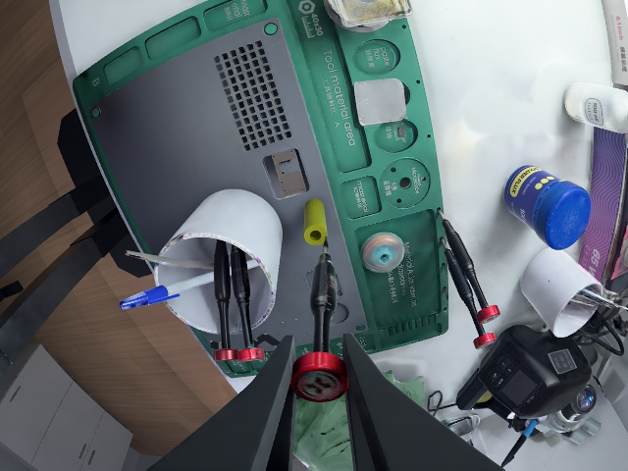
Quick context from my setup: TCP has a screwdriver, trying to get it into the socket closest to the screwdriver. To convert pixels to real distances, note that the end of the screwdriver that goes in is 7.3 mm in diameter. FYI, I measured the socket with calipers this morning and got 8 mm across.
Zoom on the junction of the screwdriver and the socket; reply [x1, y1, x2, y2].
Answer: [270, 190, 370, 290]
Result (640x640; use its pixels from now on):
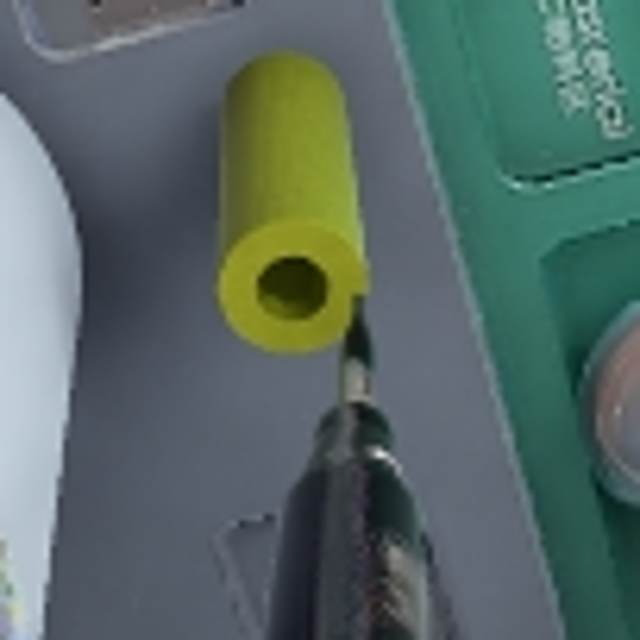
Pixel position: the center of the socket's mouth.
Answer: [292, 289]
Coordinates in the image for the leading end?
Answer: [359, 293]
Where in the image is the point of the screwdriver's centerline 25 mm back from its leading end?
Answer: [356, 389]
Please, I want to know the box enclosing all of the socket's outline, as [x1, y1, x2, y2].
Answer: [256, 256, 329, 321]
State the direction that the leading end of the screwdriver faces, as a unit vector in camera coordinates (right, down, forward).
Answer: [0.05, -0.37, 0.93]
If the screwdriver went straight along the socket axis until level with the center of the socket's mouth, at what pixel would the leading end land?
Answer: [359, 290]
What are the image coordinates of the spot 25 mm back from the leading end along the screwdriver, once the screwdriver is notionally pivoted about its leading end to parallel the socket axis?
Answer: [373, 413]
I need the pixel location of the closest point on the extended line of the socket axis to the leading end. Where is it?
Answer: [292, 292]
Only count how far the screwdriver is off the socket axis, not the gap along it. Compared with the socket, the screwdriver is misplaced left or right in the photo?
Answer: Right
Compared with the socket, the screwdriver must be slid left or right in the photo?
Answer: Left
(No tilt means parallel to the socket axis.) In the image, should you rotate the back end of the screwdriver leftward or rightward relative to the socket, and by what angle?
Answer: Rightward, 4°
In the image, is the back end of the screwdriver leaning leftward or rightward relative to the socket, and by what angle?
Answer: Leftward, 4°
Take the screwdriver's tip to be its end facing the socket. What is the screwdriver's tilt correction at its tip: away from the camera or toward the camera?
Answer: The tip needs 6° toward the camera.
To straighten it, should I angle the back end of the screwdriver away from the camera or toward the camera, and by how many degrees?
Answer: Away from the camera, 6 degrees
